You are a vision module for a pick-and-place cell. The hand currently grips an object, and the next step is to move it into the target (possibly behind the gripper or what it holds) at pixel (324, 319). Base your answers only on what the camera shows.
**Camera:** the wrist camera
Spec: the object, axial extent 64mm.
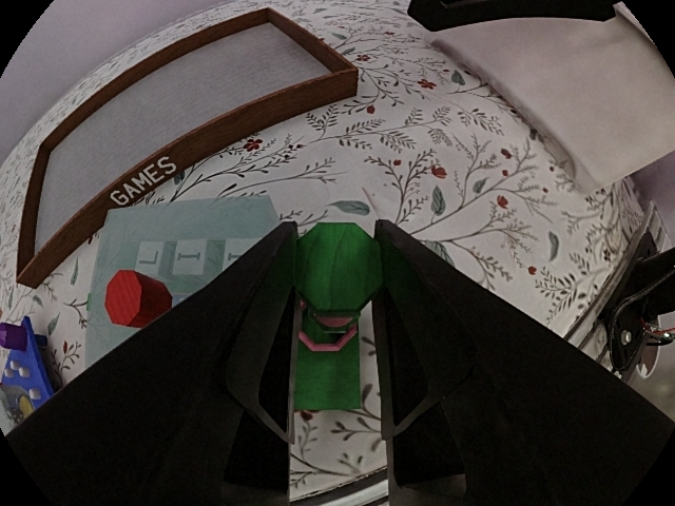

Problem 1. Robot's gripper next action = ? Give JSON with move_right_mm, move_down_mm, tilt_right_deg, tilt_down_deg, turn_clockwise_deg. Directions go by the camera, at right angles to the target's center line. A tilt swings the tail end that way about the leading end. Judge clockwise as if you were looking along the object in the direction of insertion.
{"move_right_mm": -5.0, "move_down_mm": 3.9, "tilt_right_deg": 0, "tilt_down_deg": 4, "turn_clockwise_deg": 0}
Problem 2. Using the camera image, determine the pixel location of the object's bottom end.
(334, 309)
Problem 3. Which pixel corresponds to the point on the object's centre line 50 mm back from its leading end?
(336, 279)
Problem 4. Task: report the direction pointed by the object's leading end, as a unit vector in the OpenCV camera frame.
[-0.02, 0.37, 0.93]
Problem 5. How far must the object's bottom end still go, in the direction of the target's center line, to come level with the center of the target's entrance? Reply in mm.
Can't tell exactly from nearly end-on: roughly 3 to 18 mm. A look from the side would settle it.
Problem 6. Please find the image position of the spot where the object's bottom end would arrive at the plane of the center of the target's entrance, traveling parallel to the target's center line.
(334, 312)
